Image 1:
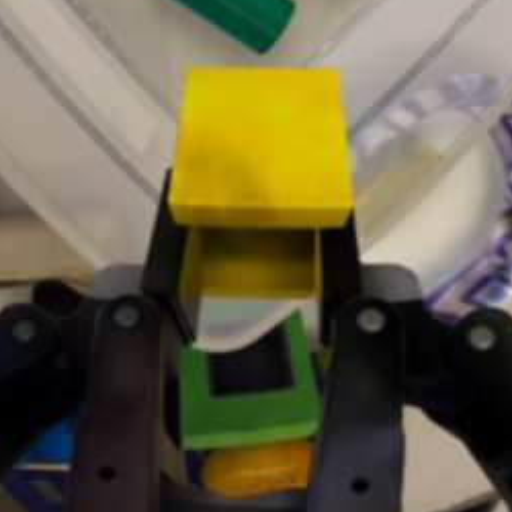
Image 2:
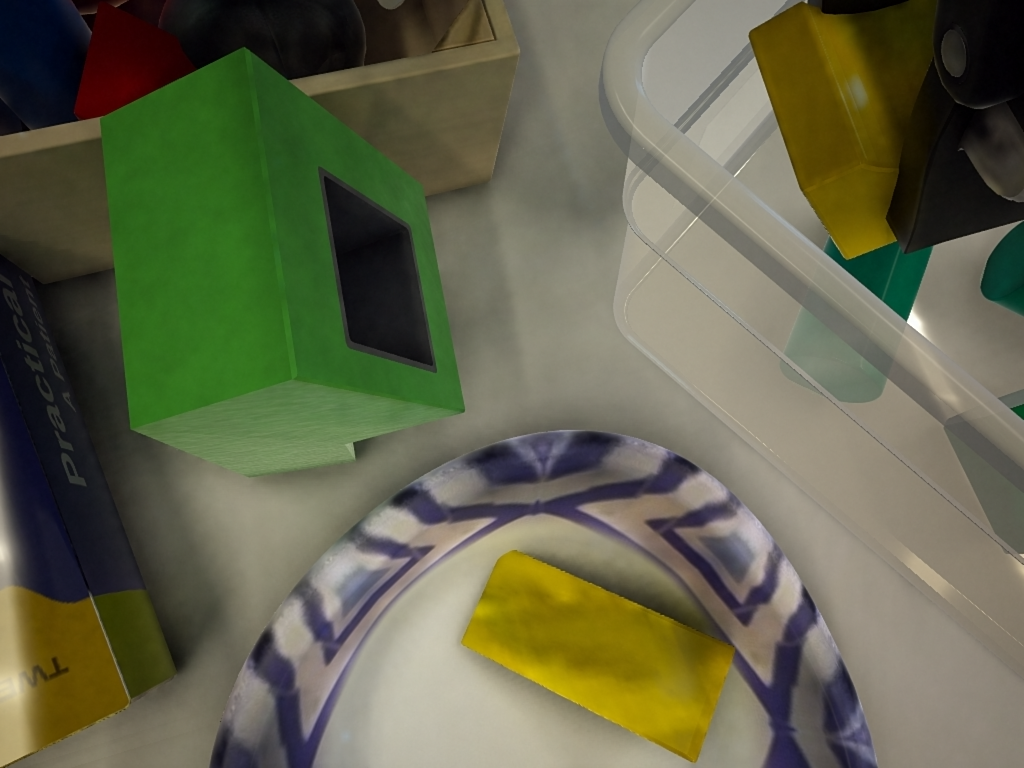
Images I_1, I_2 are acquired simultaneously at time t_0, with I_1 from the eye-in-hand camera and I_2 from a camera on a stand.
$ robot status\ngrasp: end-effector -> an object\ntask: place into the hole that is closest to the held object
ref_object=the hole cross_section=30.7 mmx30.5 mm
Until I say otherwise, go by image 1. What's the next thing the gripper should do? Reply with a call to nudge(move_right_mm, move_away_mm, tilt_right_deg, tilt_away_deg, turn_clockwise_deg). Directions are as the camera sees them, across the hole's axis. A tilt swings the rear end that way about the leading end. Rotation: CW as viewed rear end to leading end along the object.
nudge(-0.3, -4.4, 0, 13, -9)
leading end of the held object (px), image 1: (257, 248)
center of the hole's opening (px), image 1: (248, 356)
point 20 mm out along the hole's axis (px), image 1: (250, 338)
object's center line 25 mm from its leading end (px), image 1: (259, 211)
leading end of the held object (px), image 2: (798, 153)
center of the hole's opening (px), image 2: (382, 278)
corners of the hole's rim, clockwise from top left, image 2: (323, 174), (408, 229), (433, 366), (350, 341)
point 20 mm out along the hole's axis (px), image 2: (478, 245)
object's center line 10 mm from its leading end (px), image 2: (862, 122)
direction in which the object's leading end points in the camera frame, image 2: [-0.81, 0.32, 0.50]
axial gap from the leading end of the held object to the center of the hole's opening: 75 mm
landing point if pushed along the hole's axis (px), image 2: (395, 289)
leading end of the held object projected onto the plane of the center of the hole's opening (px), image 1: (250, 346)
